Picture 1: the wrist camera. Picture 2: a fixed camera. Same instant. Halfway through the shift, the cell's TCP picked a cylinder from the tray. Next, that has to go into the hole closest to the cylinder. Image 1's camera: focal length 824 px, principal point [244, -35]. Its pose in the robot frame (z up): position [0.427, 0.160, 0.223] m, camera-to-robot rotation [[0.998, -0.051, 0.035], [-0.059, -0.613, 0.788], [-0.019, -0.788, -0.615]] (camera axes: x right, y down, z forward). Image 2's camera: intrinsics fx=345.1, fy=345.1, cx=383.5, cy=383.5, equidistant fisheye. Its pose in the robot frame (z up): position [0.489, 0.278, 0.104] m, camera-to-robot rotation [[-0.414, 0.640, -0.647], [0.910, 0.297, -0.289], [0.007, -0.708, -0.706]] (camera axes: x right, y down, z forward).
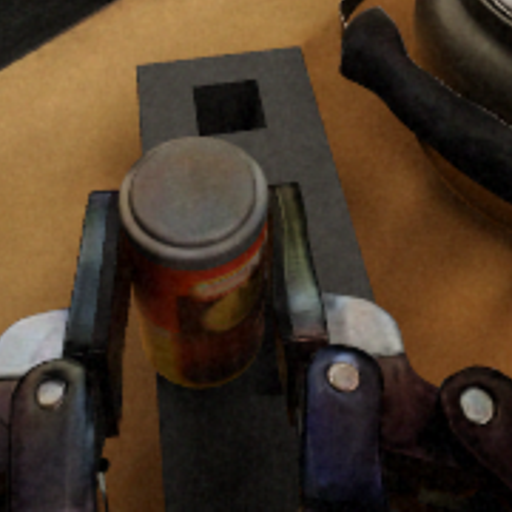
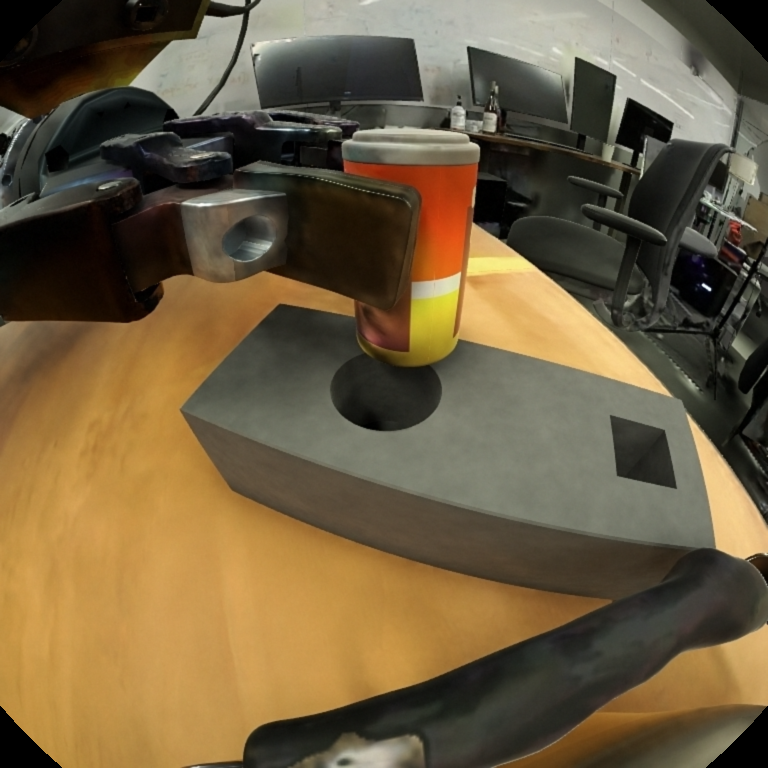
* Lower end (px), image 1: [202, 327]
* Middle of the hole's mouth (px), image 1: [269, 333]
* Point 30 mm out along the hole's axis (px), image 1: [269, 257]
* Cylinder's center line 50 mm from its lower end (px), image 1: [193, 189]
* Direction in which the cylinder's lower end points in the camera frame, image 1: [0.00, 0.78, 0.63]
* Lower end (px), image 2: [407, 334]
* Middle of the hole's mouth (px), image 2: [386, 386]
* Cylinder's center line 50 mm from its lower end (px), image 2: [410, 135]
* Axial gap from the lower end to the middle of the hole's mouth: 5.5 mm
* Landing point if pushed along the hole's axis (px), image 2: [406, 350]
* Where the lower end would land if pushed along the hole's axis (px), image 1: [204, 340]
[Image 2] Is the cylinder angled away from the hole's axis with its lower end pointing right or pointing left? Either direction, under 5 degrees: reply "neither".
neither
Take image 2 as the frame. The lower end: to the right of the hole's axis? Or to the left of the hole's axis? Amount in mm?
Right, 4.8 mm
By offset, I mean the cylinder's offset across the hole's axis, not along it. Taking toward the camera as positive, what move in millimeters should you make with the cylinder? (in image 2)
13.9 mm
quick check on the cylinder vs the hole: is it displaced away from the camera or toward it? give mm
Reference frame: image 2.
away from the camera, 13.9 mm
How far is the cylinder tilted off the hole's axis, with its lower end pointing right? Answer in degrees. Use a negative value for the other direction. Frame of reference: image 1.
-1
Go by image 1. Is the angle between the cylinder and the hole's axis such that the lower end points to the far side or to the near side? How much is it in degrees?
Far side, 1 degree
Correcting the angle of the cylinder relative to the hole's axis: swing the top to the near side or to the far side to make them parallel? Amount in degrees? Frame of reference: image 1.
Far side, 1 degree
